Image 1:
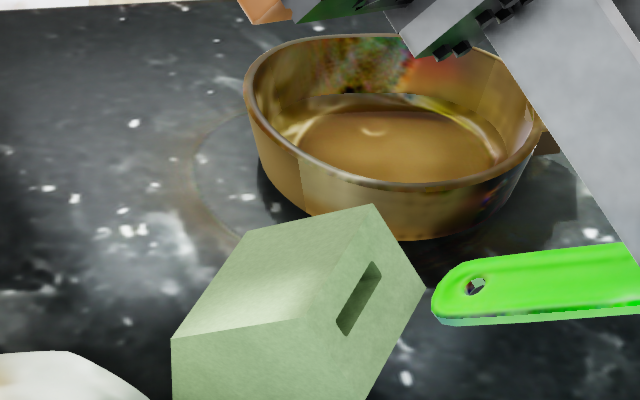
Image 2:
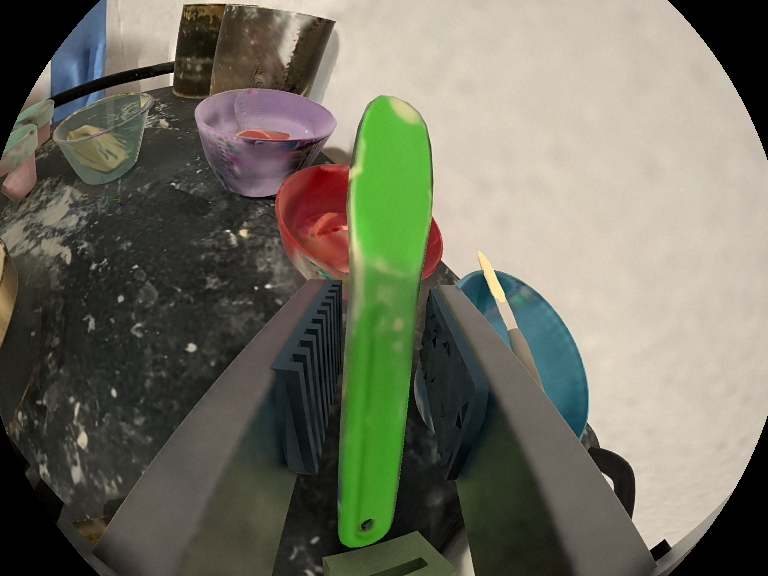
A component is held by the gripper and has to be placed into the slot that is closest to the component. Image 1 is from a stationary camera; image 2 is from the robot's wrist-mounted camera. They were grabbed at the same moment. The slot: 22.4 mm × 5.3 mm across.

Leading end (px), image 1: (436, 295)
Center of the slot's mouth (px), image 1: (359, 298)
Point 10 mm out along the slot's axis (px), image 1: (393, 292)
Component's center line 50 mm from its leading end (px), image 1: (628, 277)
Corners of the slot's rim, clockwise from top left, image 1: (372, 259), (382, 275), (346, 338), (334, 321)
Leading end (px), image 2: (365, 543)
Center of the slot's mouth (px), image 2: (399, 571)
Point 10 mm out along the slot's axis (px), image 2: (402, 557)
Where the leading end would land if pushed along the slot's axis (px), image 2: (363, 561)
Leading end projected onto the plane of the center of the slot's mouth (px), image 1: (394, 302)
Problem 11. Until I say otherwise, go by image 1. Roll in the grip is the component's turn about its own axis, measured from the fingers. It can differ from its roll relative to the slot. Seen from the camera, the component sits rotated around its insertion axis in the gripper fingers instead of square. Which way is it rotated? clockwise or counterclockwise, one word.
counterclockwise
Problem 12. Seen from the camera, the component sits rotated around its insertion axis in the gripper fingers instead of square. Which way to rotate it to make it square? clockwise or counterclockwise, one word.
clockwise
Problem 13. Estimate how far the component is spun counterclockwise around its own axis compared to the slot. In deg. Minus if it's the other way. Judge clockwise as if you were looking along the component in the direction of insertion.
+5
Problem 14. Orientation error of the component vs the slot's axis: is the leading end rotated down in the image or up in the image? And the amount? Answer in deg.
Up, 3 degrees
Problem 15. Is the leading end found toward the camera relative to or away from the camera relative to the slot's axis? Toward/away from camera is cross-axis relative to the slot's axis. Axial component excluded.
Away
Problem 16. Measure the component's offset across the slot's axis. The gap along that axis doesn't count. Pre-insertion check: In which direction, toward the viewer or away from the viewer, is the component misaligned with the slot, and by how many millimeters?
Away from the viewer, 13.4 mm
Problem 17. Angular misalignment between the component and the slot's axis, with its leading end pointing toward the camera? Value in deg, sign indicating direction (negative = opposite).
0
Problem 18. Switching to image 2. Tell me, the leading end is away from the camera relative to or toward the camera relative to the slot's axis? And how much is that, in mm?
Away, 2.9 mm
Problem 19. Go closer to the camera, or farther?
Closer.
